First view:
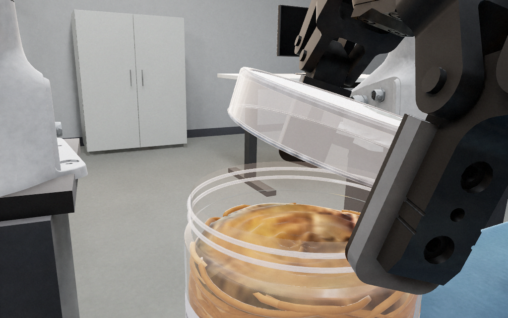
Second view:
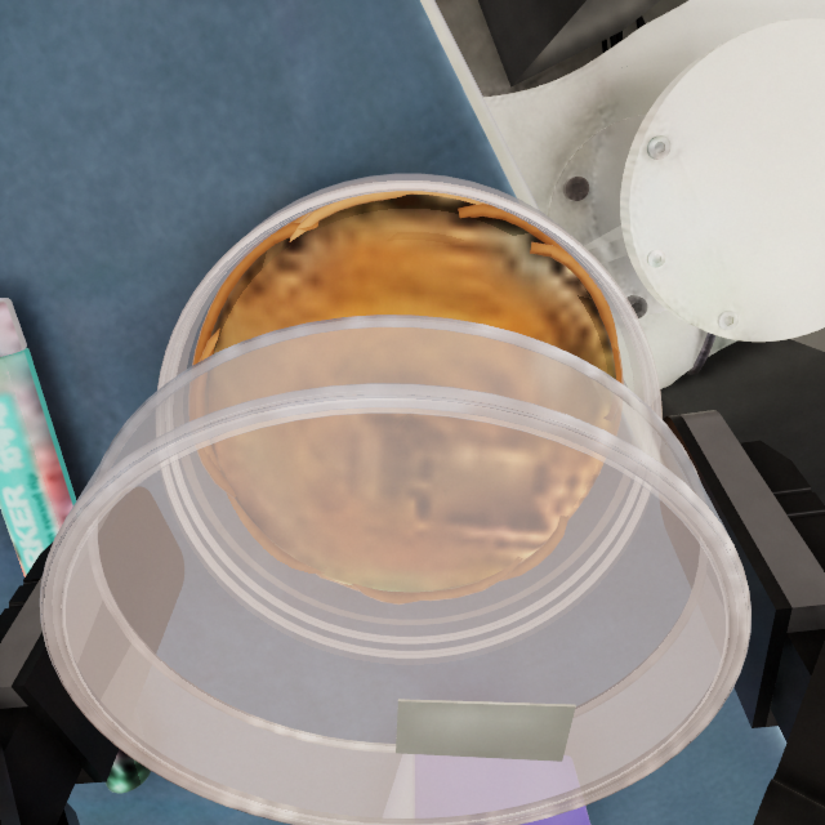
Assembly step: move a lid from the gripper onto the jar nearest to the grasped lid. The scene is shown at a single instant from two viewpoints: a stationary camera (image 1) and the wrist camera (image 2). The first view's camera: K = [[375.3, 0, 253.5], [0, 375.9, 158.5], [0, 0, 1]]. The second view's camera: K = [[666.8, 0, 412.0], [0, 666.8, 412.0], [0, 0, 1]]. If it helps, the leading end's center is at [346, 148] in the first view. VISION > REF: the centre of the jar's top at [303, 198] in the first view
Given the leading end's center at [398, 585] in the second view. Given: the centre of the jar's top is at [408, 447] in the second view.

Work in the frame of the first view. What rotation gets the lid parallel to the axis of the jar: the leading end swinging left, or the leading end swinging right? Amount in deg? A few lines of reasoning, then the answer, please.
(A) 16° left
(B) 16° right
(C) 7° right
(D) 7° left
Leading end at [346, 148]
10 mm back along its center line: [358, 120]
If it were straight, that would be at [349, 118]
The difference has a component of 9.0 px right
At about 3.17 px/mm, that's 9.0 / 3.17 = 2.8 mm
Its back end leans asin(2.8 / 10) = 16° that way, so its leading end points left
=> B
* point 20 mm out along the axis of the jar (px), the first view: [306, 141]
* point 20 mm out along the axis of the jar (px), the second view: [407, 503]
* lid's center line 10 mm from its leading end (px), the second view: [396, 647]
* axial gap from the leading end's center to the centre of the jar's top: 18.2 mm
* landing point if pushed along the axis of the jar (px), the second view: [401, 523]
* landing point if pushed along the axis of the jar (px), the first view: [342, 200]
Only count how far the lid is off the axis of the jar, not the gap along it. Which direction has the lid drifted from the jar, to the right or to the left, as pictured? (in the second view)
It has drifted to the left.
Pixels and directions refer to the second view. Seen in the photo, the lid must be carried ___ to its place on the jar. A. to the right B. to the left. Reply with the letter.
A
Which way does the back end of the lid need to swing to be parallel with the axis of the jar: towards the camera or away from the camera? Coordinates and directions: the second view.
towards
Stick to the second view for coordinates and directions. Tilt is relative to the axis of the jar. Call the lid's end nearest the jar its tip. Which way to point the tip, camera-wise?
Away from the camera.
